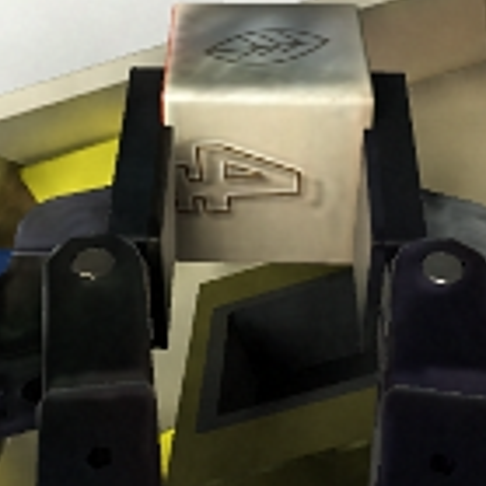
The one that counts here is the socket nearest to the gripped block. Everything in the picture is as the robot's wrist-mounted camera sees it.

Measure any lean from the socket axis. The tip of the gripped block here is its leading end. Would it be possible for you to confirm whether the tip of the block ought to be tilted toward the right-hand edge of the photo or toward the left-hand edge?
It ought to be tilted toward the right-hand edge.

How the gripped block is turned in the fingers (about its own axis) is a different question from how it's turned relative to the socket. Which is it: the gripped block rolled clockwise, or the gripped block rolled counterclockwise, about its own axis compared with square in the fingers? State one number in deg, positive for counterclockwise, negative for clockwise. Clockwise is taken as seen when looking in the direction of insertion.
1

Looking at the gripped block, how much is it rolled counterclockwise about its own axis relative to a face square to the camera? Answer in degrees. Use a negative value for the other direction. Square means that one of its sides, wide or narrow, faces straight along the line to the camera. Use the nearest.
2

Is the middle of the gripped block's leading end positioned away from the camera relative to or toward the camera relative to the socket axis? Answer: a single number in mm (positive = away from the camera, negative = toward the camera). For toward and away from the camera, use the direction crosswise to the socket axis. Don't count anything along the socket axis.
-1.5

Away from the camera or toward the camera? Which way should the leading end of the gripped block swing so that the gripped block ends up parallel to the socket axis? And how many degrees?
15° toward

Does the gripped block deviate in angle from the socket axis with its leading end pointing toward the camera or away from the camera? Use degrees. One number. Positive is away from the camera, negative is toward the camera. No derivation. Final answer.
15

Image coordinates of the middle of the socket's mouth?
(312, 335)

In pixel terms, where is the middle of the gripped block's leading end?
(262, 208)

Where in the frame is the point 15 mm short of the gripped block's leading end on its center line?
(264, 129)

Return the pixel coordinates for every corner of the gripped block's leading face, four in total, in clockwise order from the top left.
(176, 156), (346, 158), (361, 267), (165, 265)

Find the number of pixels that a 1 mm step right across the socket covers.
5.9

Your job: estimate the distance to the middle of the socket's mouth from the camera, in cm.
20.0 cm

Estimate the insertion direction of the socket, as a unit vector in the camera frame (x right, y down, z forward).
[0.35, 0.89, 0.31]

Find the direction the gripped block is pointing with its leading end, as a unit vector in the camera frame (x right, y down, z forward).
[0.00, 0.85, 0.52]

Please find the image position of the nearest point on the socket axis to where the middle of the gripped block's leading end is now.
(261, 204)

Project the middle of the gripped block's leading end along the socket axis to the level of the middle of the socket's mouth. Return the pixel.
(313, 339)
